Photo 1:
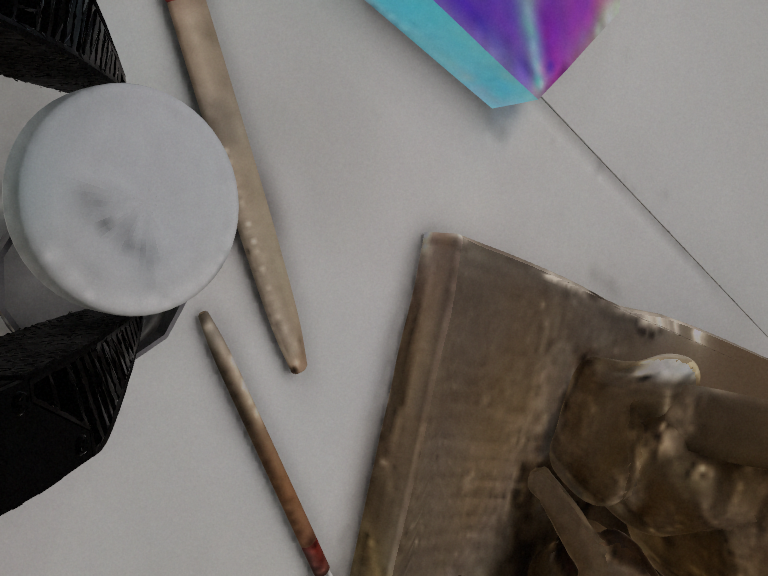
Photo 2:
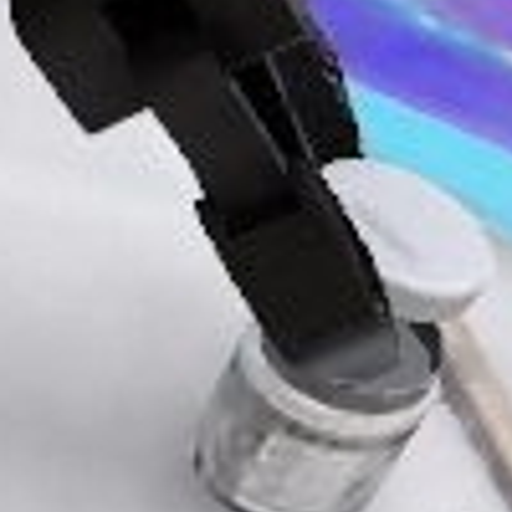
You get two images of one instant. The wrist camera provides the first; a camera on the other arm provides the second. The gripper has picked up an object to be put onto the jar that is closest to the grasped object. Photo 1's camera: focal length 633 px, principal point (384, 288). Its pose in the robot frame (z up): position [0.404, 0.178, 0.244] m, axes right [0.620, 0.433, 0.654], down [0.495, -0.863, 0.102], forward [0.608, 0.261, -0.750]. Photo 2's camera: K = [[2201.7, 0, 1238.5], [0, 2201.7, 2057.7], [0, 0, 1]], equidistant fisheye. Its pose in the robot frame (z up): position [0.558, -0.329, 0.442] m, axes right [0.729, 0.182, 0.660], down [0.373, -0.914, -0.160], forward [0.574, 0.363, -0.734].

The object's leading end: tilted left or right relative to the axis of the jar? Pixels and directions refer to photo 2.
left
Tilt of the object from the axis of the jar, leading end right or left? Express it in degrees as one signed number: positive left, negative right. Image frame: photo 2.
7
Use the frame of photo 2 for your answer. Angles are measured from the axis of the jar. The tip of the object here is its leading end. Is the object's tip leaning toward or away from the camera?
It's leaning toward the camera.
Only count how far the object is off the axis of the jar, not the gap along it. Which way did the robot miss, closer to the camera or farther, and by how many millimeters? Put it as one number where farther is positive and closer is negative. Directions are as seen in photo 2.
+21 mm
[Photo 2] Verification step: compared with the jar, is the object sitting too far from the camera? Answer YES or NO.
YES
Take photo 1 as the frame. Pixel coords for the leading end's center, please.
(125, 202)
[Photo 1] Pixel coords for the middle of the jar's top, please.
(102, 279)
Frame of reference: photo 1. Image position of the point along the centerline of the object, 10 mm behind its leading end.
(143, 202)
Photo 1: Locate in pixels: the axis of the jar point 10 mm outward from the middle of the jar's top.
(114, 282)
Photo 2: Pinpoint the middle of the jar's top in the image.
(359, 332)
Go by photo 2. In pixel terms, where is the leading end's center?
(383, 251)
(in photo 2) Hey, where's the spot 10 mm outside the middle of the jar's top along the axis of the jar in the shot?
(375, 306)
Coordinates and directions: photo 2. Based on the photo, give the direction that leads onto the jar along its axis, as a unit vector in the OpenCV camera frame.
[-0.66, 0.16, 0.73]
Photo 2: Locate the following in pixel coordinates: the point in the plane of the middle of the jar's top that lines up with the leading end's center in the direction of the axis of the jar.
(362, 285)
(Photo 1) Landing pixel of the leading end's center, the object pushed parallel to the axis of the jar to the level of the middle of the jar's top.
(108, 202)
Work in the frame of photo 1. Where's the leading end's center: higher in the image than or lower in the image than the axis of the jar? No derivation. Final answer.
higher
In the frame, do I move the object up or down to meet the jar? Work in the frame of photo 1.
down
